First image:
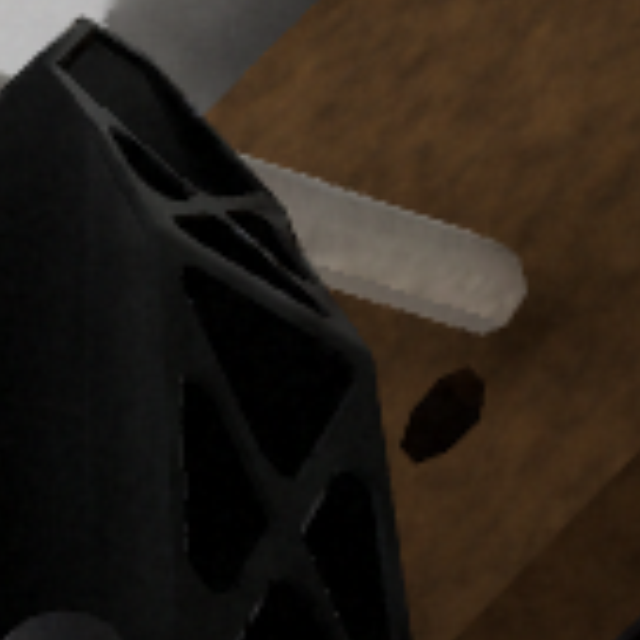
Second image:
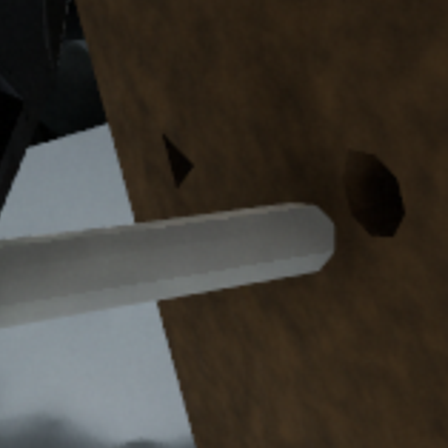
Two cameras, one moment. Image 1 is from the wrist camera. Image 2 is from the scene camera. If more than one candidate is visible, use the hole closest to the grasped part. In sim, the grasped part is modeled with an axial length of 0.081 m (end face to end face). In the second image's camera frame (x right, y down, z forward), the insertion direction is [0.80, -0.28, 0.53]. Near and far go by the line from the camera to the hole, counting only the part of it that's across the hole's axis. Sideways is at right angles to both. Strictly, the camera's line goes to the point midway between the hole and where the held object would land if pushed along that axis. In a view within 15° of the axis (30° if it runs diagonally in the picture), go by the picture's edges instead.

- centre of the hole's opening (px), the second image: (372, 195)
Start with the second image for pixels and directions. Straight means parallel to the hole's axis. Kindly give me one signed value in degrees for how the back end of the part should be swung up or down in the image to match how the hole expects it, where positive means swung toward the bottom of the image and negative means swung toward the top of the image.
+10.4°
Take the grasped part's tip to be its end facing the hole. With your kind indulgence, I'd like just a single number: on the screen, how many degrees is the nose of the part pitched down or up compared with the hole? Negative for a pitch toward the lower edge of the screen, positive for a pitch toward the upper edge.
-10.4°
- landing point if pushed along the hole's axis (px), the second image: (322, 230)
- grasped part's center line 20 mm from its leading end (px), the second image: (146, 260)
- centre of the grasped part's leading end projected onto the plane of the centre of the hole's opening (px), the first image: (507, 303)
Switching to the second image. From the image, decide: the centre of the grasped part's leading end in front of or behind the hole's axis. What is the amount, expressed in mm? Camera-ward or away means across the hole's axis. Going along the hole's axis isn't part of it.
behind, 10.2 mm
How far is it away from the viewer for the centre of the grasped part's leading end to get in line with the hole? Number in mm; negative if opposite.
-10.2
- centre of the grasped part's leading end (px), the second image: (306, 238)
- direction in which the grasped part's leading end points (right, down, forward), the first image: [0.69, 0.33, 0.65]
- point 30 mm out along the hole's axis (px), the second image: (48, 340)
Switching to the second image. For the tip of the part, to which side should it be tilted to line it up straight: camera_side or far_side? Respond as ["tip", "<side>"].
["tip", "camera_side"]
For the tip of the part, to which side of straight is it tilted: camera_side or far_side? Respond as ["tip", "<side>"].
["tip", "far_side"]
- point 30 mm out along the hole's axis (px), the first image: (181, 169)
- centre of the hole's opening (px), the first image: (443, 414)
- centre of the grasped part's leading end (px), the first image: (492, 288)
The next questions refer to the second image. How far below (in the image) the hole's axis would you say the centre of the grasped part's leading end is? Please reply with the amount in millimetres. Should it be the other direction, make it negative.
1.1
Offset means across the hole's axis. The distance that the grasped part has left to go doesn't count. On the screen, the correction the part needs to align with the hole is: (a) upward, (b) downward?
(a) upward
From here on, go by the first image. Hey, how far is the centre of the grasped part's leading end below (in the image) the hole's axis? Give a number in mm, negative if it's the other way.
-9.4
